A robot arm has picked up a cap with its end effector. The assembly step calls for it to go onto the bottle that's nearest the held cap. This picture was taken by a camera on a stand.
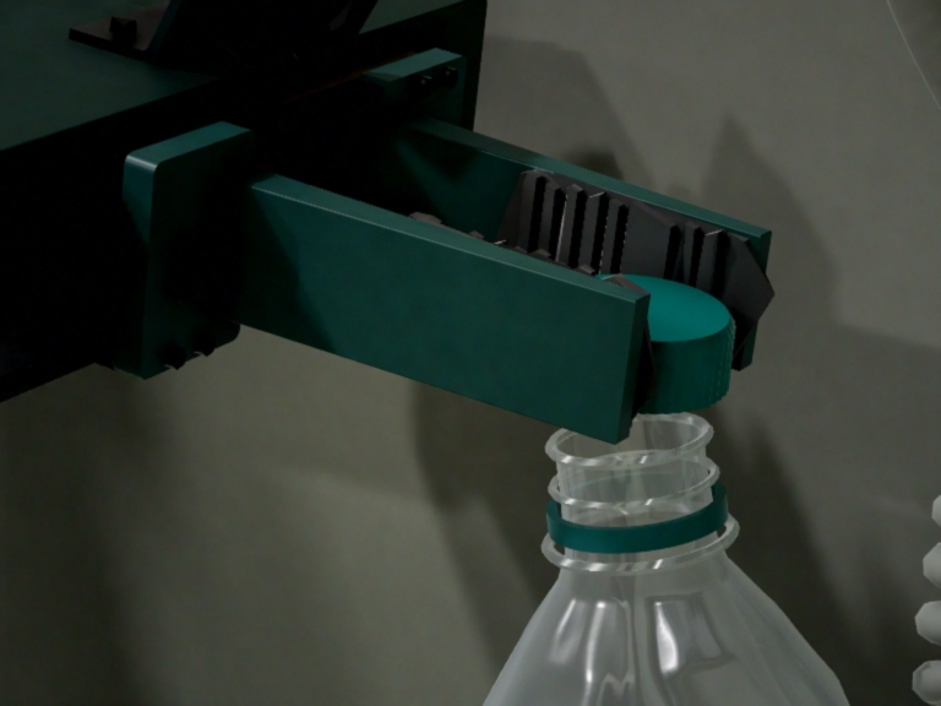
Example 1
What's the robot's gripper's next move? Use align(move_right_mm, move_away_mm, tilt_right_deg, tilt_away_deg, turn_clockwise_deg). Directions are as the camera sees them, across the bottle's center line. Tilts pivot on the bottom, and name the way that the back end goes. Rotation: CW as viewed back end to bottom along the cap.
align(-1.6, 0.9, -12, 7, 0)
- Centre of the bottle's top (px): (628, 434)
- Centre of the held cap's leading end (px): (631, 375)
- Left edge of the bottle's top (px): (543, 443)
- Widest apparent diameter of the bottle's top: 171 px
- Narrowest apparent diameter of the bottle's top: 49 px
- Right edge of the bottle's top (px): (713, 424)
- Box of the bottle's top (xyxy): [543, 408, 713, 460]
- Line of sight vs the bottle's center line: 73 degrees
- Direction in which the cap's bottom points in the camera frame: [-0.09, 0.92, 0.38]
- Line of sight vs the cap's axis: 68 degrees
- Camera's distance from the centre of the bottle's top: 47.9 cm
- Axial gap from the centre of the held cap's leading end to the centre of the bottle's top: 10.2 mm
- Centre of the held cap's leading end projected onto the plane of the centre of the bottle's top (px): (638, 434)
